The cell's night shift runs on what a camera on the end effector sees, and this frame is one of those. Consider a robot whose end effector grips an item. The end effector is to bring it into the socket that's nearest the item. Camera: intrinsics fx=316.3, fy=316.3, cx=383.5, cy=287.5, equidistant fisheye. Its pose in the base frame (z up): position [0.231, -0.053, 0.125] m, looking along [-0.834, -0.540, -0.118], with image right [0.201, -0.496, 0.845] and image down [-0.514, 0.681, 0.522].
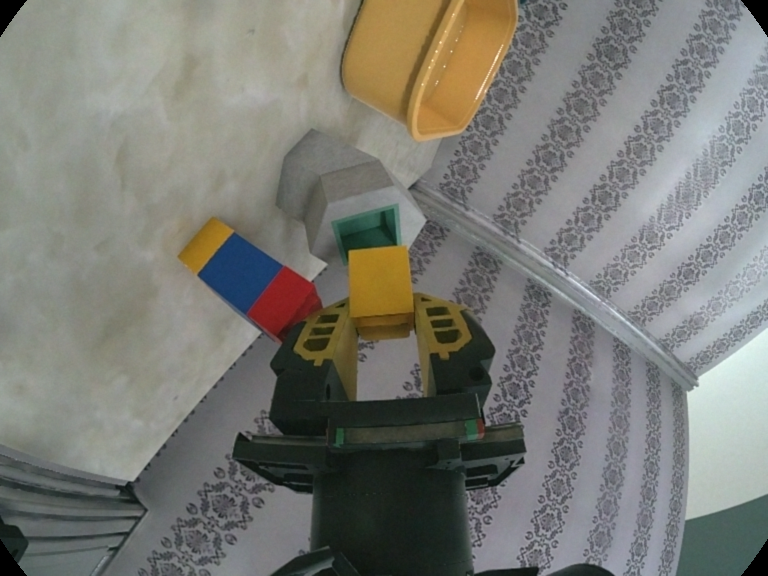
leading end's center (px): (380, 261)
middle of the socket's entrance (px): (369, 236)
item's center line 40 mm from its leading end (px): (384, 327)
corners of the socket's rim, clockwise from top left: (336, 223), (394, 208), (397, 247), (347, 262)
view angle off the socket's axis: 45.4°
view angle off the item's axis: 60.6°
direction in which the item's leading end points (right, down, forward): [-0.06, -0.91, 0.42]
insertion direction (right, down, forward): [-0.29, -0.77, 0.57]
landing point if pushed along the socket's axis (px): (369, 234)

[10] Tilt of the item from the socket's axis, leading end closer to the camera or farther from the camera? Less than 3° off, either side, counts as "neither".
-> closer

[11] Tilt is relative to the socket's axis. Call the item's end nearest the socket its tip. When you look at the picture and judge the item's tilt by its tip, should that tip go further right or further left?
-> The tip should go further left.

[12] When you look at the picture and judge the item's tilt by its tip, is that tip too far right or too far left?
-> The tip is too far right.

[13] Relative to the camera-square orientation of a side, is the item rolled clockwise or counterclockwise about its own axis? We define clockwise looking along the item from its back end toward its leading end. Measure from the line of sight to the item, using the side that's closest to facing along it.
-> counterclockwise

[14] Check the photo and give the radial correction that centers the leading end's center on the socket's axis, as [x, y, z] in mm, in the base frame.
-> [-1.8, 0.0, 0.3]

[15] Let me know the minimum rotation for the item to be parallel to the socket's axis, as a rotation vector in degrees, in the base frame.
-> [11, 9, -11]

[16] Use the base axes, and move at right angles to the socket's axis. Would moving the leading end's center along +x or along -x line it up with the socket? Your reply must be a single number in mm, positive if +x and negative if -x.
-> -1.8

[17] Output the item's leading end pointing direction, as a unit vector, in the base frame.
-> [0.11, -0.81, -0.57]

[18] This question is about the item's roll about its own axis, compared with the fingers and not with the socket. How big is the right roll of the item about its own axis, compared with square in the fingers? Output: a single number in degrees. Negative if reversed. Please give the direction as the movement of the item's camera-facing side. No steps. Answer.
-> -0.2

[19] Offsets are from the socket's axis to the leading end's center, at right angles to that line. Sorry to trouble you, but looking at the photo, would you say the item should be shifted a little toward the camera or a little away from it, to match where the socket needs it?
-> away

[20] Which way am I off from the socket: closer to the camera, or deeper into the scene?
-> Closer to the camera.
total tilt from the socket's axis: 17.8°
